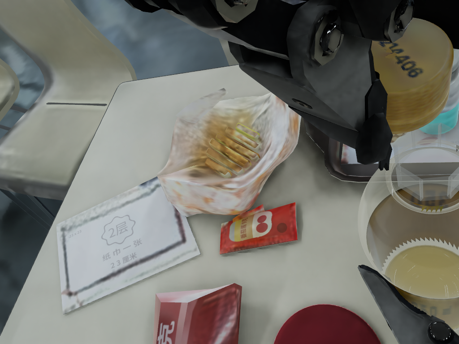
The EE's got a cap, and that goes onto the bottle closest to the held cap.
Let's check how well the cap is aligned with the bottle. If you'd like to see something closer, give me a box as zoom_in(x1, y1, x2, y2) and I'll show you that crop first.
zoom_in(259, 30, 459, 230)
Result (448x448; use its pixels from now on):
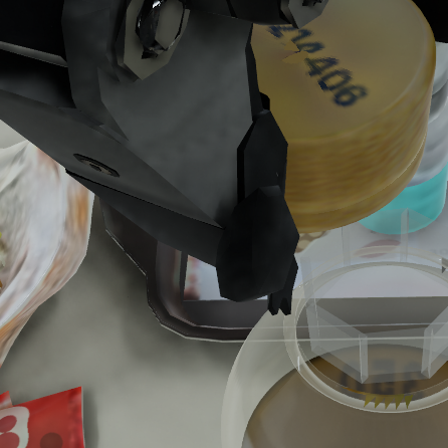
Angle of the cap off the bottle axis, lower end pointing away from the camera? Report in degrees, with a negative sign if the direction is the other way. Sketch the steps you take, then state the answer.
If it were straight, the cap would be seen about 41° from end-on
It's seen about 39° from end-on
Its top leans 41 - 39 = 2° towards the camera, so its lower end points away from the camera
Final answer: 2
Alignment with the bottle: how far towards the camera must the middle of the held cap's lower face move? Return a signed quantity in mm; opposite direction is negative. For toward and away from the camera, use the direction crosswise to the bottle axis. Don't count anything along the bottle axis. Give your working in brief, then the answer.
Lower end at (300, 144), bottle at (385, 272)
Gap along the axis ≈ 23.7 mm
Pushed straight on, it lands at (309, 245)
Its miss has a component of 31.5 px away from the camera
Scale that way ≈ 5.55 px/mm
Offset = 31.5 / 5.55 = 5.7 mm
Final answer: 5.7
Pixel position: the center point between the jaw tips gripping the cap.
(297, 146)
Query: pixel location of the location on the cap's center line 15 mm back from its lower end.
(300, 64)
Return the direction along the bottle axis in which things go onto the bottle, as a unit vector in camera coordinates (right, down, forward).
[0.38, 0.50, 0.78]
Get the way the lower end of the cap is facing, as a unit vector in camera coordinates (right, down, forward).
[0.34, 0.48, 0.81]
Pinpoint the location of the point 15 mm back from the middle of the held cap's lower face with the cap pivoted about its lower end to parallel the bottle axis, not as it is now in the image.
(293, 63)
